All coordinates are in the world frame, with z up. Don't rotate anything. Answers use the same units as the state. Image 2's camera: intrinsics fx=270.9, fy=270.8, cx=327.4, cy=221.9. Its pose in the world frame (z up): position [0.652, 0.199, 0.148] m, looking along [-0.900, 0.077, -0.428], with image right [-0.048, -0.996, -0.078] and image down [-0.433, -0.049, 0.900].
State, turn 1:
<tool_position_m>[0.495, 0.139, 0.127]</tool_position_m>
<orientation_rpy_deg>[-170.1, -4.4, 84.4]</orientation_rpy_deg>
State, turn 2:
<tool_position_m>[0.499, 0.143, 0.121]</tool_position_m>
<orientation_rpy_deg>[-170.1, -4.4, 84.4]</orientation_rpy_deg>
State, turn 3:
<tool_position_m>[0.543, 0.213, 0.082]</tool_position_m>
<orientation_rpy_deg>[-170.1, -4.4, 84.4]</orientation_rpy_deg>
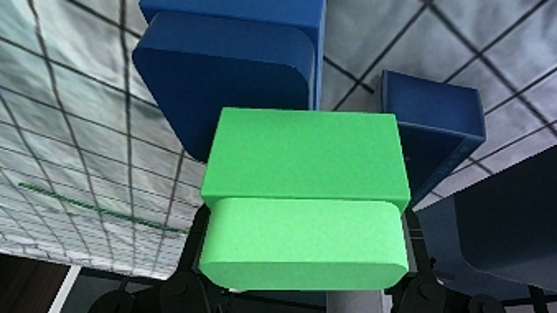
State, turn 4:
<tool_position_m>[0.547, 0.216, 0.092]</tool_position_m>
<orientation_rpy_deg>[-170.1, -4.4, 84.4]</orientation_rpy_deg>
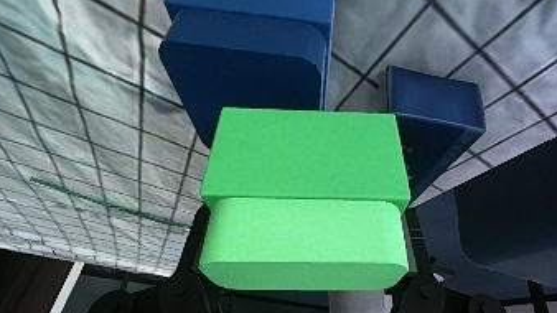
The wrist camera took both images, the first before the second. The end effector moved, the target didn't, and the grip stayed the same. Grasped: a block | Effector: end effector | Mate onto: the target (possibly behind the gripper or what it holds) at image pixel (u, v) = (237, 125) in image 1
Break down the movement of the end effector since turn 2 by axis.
[0.048, 0.073, -0.029]
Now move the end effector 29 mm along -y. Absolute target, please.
[0.547, 0.187, 0.092]
